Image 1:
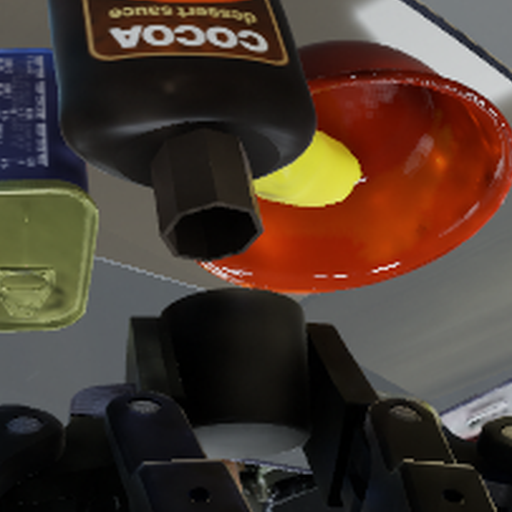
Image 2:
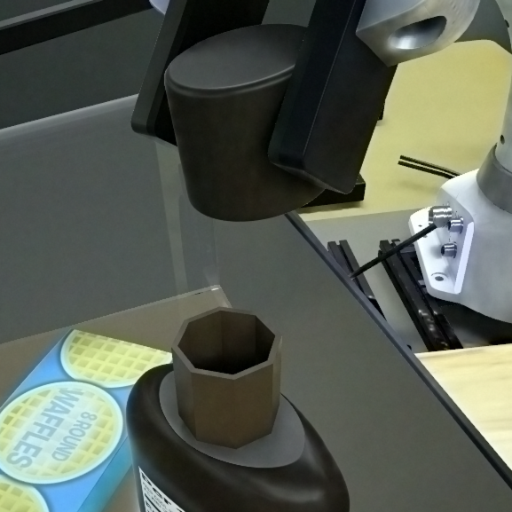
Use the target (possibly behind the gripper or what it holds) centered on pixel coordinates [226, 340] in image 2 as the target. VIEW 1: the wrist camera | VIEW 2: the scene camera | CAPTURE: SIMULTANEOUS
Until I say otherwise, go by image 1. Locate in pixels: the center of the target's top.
(212, 234)
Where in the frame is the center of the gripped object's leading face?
(231, 318)
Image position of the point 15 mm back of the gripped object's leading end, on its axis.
(234, 387)
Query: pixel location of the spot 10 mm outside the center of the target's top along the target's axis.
(218, 268)
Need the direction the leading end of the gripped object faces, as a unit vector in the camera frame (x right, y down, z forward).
[0.01, -0.96, 0.28]
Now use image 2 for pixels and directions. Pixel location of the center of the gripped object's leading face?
(259, 180)
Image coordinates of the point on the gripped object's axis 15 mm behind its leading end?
(248, 113)
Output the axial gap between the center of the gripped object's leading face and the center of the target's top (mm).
32.4
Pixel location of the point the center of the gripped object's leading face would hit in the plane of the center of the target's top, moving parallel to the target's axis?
(258, 301)
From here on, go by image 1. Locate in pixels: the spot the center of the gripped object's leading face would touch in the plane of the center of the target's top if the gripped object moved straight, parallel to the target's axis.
(209, 194)
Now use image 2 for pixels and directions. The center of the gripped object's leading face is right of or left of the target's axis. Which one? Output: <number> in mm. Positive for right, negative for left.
7.7
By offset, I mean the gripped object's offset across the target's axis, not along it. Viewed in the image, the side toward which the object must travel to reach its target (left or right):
Left
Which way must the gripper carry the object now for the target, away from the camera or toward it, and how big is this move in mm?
Toward the camera, 14.1 mm.
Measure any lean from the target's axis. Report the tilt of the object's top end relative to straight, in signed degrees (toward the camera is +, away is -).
+2°
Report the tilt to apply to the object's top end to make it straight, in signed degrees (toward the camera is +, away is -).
-2°
